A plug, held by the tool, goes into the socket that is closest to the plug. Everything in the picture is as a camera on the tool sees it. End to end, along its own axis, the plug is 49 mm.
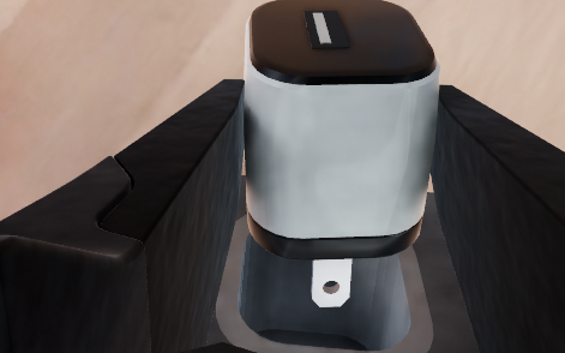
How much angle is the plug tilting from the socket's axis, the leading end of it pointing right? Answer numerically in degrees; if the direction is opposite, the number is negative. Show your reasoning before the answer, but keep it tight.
Leading end at (325, 274)
30 mm back along its center line: (332, 133)
If it were straight, that would be at (343, 127)
The difference has a component of 10.5 px left
At about 6.01 px/mm, that's 10.5 / 6.01 = 1.7 mm
Its tail end leans asin(1.7 / 30) = 3° that way, so its leading end points right
Answer: 3
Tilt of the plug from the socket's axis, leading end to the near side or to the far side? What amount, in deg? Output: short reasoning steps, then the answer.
Leading end at (325, 274)
30 mm back along its center line: (332, 133)
If it were straight, that would be at (343, 127)
The difference has a component of 7.1 px to the near side
At about 2.99 px/mm, that's 7.1 / 2.99 = 2.4 mm
Its tail end leans asin(2.4 / 30) = 5° that way, so its leading end points to the far side
Answer: Far side, 5 degrees
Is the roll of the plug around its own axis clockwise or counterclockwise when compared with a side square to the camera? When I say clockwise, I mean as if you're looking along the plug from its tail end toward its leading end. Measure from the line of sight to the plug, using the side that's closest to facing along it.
Counterclockwise
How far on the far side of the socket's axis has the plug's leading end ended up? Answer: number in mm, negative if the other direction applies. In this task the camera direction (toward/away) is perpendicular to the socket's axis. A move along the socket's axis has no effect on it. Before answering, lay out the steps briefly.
Leading end at (325, 274), socket at (322, 277)
Gap along the axis ≈ 7.1 mm
Pushed straight in, it lands at (320, 306)
Its miss has a component of 28.6 px to the near side
Scale that way ≈ 3.88 px/mm
Offset = 28.6 / 3.88 = 7.4 mm
Answer: -7.4
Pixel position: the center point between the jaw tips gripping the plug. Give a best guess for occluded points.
(335, 113)
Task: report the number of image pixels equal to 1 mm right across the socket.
5.2
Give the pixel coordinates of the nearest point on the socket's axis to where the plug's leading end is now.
(326, 247)
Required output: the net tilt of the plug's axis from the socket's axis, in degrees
6 degrees
